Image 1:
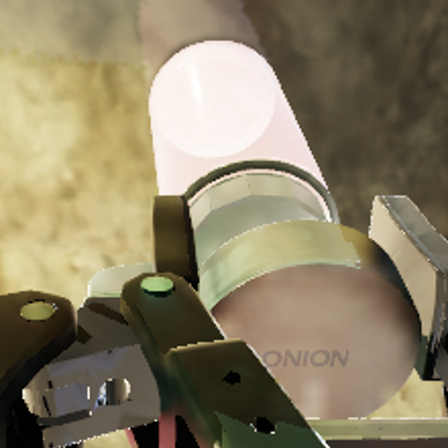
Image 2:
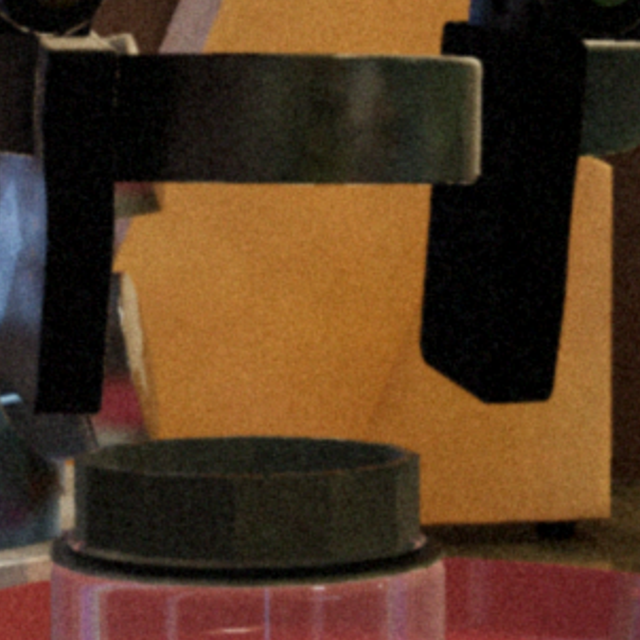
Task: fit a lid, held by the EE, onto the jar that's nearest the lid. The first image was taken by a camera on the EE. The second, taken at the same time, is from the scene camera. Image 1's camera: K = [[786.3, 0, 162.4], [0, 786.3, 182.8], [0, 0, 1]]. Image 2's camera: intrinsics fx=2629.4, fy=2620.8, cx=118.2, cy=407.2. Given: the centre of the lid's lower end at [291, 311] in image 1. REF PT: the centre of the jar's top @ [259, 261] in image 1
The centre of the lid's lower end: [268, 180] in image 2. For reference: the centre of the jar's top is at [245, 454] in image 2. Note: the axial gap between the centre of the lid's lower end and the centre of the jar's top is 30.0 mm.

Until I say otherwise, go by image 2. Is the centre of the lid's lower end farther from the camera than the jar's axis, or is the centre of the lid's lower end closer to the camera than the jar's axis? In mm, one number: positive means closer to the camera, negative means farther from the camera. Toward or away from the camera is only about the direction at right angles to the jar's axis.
+10
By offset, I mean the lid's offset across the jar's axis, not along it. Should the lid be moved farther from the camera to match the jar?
Yes
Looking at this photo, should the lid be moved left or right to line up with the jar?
It should be moved left.
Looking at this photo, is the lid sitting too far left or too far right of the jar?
It's sitting too far right.
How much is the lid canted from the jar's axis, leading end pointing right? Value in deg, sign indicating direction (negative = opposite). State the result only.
-1
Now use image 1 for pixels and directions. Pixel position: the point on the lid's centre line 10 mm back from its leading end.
[301, 346]
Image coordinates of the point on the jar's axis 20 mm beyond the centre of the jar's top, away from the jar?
[275, 318]
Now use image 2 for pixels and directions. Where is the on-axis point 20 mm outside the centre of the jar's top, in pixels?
[242, 271]
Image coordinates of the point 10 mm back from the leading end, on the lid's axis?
[269, 84]
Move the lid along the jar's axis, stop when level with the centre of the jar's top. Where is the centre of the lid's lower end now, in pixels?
[271, 465]
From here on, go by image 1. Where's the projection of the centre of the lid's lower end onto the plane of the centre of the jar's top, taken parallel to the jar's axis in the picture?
[264, 224]
